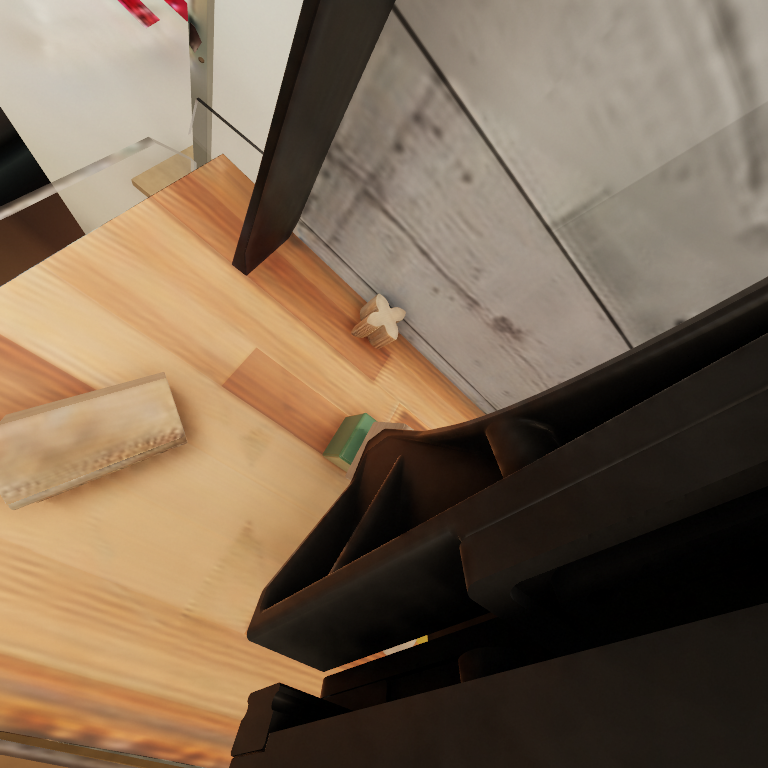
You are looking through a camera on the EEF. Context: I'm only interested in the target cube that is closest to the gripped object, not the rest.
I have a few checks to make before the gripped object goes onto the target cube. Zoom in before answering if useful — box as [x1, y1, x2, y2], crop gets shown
[270, 370, 430, 530]
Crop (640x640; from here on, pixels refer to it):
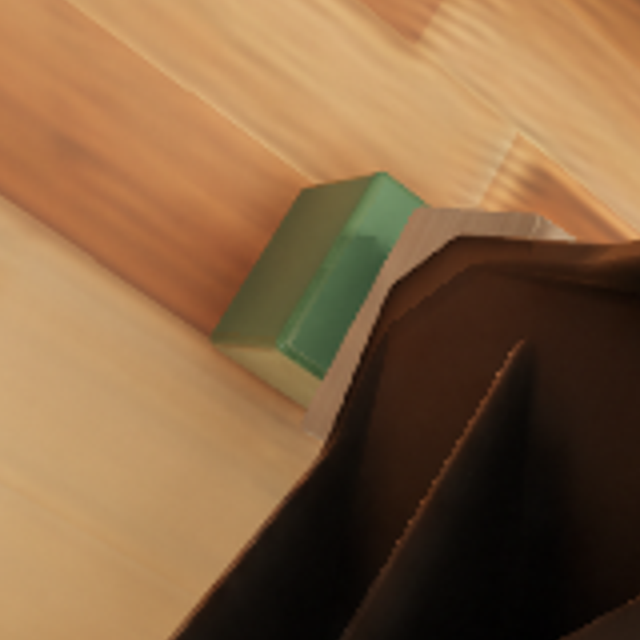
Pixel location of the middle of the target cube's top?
(407, 308)
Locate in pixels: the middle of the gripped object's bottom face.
(452, 368)
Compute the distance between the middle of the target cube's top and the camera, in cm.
16.9 cm
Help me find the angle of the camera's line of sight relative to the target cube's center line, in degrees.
29°
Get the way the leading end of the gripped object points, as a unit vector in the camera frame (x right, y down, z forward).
[-0.47, 0.08, 0.88]
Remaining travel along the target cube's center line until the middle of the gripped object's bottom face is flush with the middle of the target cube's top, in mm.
21.1 mm
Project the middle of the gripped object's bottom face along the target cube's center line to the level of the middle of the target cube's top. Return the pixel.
(374, 360)
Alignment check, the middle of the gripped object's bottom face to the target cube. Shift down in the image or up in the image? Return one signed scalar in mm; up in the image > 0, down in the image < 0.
+7.3
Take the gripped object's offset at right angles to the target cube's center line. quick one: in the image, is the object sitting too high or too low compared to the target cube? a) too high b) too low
b
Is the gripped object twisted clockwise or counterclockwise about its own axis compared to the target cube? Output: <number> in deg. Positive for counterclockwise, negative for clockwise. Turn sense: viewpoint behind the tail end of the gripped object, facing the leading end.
+4
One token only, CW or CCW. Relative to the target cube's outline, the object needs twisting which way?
CW
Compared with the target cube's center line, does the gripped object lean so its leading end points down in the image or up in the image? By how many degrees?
Up, 6°
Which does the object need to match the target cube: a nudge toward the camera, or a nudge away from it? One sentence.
It needs a nudge away from the camera.
